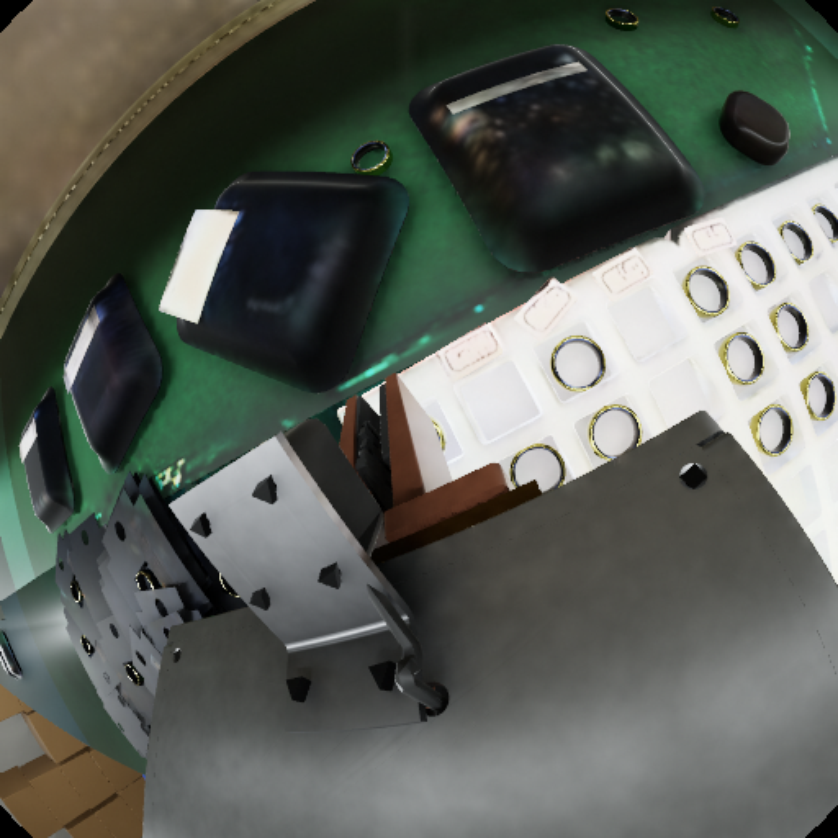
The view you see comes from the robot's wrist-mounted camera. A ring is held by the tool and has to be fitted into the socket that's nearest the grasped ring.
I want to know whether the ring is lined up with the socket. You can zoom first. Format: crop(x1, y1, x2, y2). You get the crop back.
crop(340, 350, 510, 520)
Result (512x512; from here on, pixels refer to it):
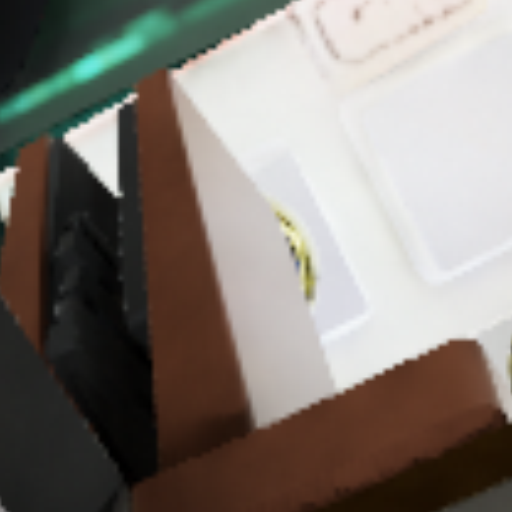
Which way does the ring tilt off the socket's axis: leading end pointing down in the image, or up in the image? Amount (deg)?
Up, 8 degrees
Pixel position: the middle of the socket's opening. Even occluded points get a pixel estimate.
(241,269)
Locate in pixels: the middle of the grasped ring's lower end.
(233,272)
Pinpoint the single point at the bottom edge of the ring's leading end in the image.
(252,357)
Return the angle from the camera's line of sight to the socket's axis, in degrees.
16 degrees
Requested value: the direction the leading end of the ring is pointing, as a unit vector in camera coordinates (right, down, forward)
[0.20, -0.13, 0.97]
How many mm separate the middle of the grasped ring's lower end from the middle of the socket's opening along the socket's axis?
7.1 mm
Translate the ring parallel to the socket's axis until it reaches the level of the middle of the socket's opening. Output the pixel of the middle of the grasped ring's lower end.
(247,269)
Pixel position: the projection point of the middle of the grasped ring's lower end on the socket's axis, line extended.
(227,272)
